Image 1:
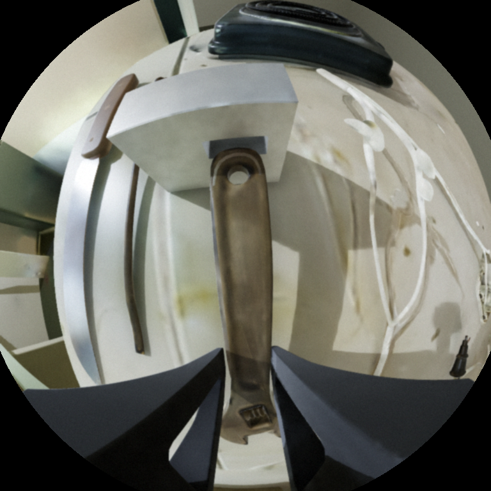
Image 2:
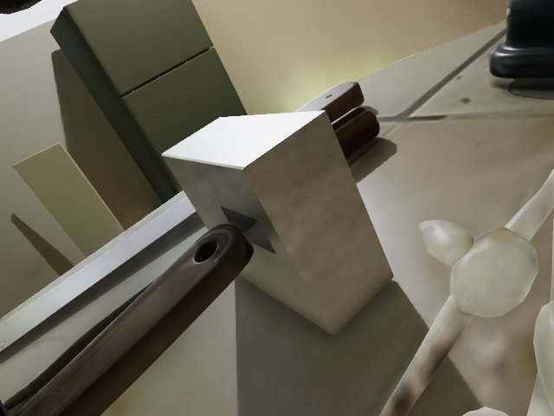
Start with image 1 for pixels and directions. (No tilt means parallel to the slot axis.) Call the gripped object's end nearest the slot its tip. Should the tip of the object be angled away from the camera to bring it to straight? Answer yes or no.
yes
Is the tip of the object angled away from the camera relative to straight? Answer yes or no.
no
